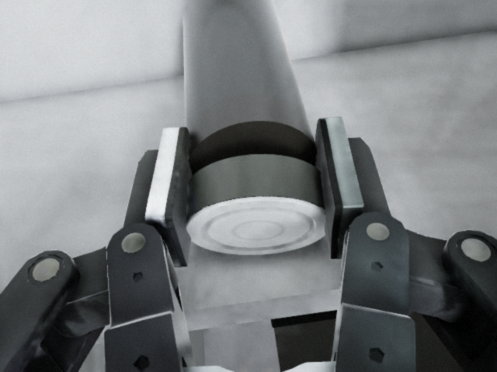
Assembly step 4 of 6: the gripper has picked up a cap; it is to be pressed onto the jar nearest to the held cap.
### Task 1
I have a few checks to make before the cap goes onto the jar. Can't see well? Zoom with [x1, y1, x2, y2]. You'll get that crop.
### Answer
[90, 60, 370, 340]
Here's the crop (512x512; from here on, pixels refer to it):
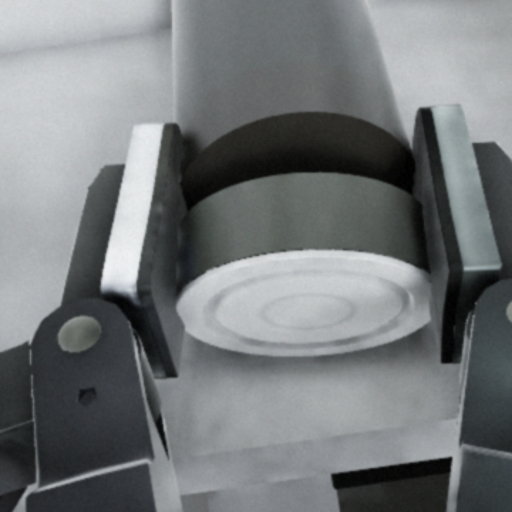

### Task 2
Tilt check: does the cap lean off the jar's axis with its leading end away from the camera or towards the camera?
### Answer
Towards

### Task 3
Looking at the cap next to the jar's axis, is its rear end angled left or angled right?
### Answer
Left

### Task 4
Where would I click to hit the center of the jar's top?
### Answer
[298, 203]

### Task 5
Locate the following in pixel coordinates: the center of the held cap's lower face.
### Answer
[304, 239]

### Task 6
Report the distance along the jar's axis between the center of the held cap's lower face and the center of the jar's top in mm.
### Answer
7.2 mm

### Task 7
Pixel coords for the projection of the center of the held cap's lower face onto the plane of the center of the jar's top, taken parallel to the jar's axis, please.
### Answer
[299, 206]

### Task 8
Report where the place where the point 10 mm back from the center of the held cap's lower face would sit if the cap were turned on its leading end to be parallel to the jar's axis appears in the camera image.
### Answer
[312, 289]

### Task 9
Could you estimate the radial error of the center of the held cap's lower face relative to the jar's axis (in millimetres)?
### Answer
0.7
